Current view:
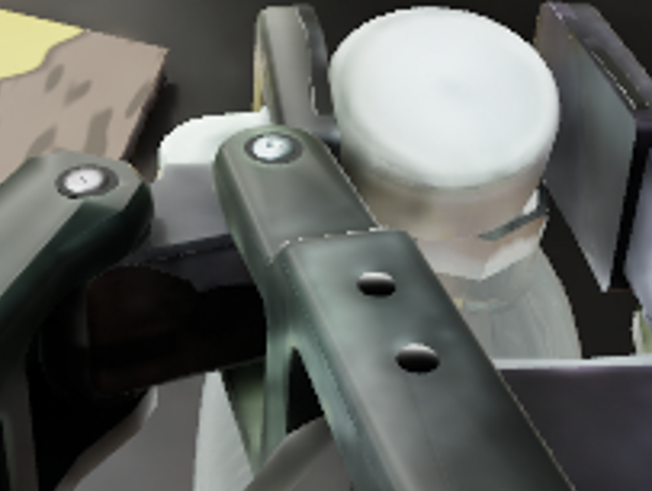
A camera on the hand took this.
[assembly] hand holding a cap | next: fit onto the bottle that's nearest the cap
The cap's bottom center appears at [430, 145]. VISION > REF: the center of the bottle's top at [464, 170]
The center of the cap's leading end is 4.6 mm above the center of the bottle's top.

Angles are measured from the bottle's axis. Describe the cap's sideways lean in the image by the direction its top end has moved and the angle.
Left, 2°

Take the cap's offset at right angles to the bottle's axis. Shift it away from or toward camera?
Away

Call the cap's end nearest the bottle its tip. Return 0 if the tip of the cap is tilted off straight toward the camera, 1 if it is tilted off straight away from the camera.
1

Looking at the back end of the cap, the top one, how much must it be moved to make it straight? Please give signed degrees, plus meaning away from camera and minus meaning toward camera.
+9°
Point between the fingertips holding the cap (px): [421, 70]
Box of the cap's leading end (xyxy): [318, 60, 543, 241]
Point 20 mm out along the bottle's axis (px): [498, 60]
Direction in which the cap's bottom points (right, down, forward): [-0.01, 0.62, 0.79]
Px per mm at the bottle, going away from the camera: 5.2
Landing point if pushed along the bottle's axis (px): [423, 169]
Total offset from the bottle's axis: 5.6 mm
